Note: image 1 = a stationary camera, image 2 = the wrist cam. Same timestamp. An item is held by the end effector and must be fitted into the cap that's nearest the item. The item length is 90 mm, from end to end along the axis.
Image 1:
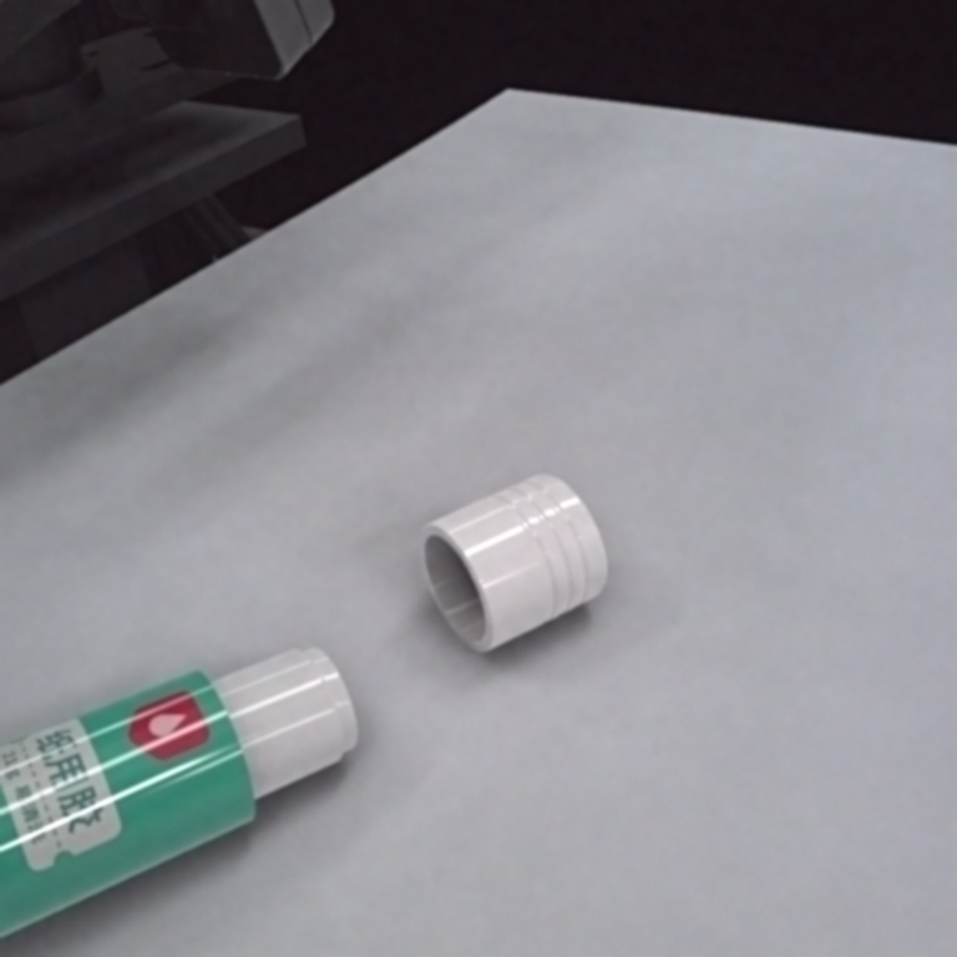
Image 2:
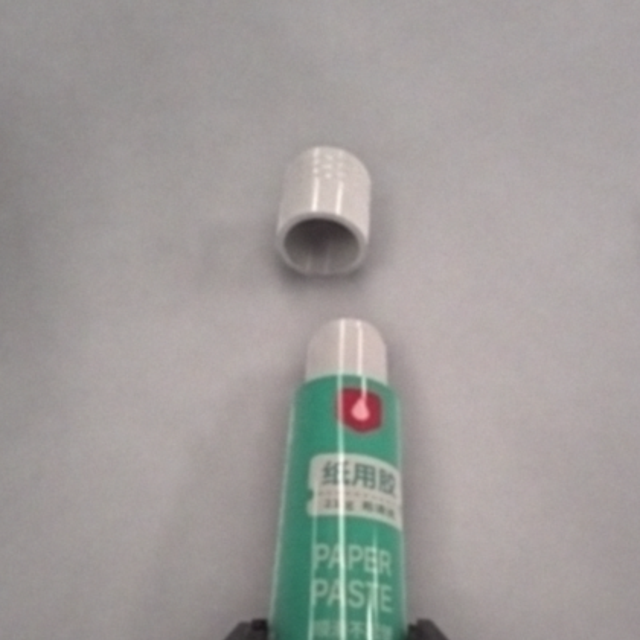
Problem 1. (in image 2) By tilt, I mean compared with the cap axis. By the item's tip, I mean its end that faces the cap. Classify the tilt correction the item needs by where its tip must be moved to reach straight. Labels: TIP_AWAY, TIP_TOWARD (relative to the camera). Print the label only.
TIP_TOWARD
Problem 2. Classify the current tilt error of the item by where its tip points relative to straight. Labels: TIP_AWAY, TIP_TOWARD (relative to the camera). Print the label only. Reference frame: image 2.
TIP_AWAY
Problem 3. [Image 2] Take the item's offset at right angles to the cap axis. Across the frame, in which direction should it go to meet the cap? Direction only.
left
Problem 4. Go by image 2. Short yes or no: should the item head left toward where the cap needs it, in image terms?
Yes
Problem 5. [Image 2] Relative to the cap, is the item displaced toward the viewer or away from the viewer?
Away from the viewer
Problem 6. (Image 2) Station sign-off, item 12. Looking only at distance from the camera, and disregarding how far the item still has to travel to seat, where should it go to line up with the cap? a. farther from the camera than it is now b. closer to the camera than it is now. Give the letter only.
b
